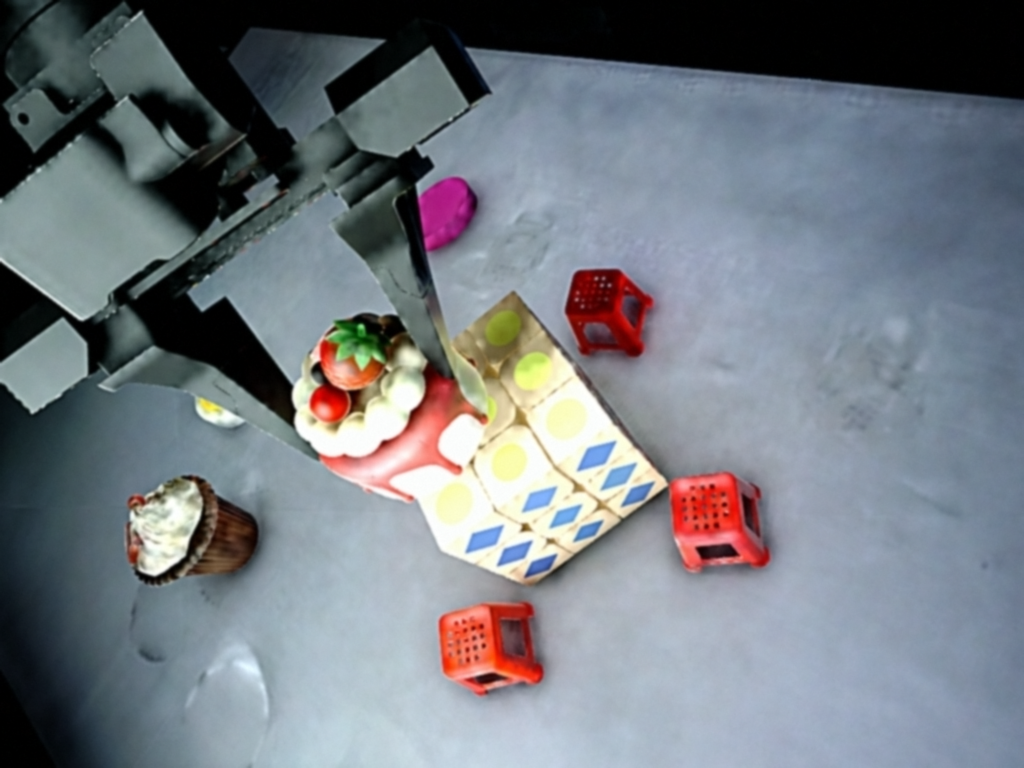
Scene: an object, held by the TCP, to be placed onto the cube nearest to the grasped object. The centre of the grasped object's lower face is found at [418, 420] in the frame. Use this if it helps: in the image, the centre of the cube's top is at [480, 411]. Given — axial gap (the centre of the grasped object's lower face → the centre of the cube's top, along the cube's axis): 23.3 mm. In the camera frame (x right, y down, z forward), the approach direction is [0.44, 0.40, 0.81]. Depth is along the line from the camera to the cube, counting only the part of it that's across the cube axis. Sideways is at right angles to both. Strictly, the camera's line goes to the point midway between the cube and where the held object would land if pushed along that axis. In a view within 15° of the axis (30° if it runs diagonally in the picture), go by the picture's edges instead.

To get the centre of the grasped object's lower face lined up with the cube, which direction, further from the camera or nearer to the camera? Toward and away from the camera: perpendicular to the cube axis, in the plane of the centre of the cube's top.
Nearer
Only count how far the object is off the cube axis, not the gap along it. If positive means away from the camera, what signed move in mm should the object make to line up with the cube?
-6.0 mm
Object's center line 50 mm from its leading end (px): [342, 370]
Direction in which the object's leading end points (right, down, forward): [0.44, 0.40, 0.80]
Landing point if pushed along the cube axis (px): [447, 439]
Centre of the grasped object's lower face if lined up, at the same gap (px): [453, 391]
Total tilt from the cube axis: 0.2 degrees
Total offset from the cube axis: 0.0193 m
